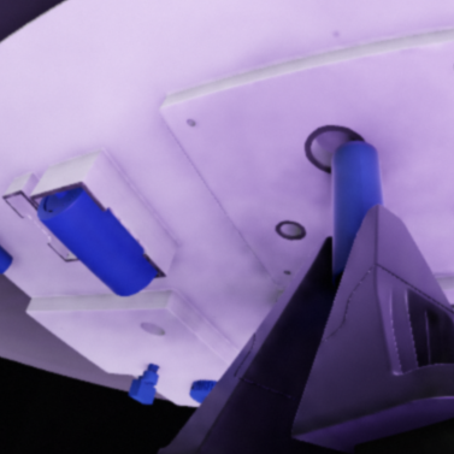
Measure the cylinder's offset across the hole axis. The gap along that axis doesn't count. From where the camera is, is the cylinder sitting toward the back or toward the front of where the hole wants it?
front
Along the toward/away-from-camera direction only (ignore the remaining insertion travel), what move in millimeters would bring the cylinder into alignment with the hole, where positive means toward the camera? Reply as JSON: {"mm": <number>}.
{"mm": -1}
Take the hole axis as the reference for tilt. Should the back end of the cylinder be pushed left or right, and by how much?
Left, 7.4°
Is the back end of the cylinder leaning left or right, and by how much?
Right, 7.4°
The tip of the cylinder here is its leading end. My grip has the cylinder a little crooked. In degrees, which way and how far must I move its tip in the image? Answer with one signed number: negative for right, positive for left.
-7.4°
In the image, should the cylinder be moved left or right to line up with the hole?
Left
